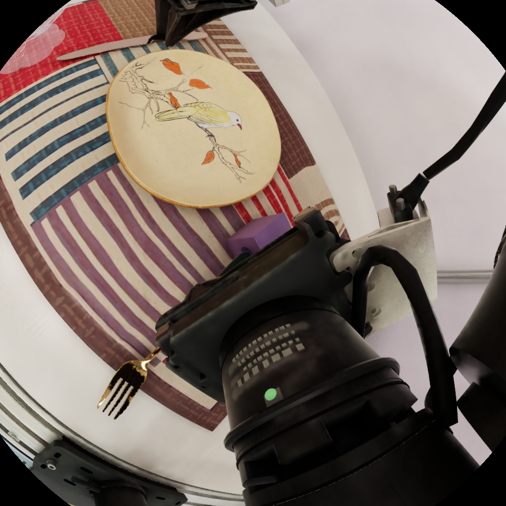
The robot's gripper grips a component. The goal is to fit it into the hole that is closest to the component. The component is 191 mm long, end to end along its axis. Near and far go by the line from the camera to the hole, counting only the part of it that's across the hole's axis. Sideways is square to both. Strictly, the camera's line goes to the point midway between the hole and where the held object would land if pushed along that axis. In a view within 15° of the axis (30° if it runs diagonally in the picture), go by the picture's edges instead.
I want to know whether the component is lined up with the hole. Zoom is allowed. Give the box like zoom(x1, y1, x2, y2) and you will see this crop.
zoom(210, 200, 310, 300)
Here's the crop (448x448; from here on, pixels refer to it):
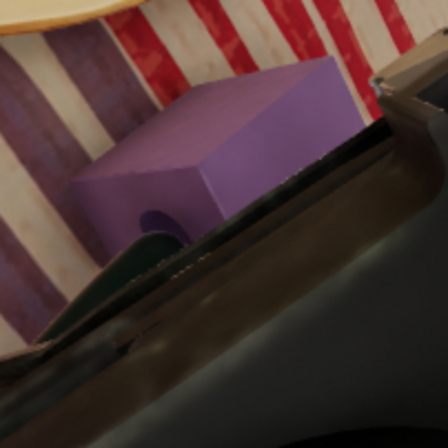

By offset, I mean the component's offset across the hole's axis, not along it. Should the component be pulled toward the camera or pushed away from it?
pushed

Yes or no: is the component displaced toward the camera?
Yes

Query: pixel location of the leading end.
(180, 244)

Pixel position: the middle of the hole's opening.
(173, 250)

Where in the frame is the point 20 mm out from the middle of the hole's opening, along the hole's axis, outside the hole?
(110, 305)

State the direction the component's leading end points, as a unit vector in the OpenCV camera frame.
[0.61, -0.64, 0.46]

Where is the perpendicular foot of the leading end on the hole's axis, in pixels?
(168, 254)

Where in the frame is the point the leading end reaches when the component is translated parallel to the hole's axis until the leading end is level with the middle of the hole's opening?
(185, 239)
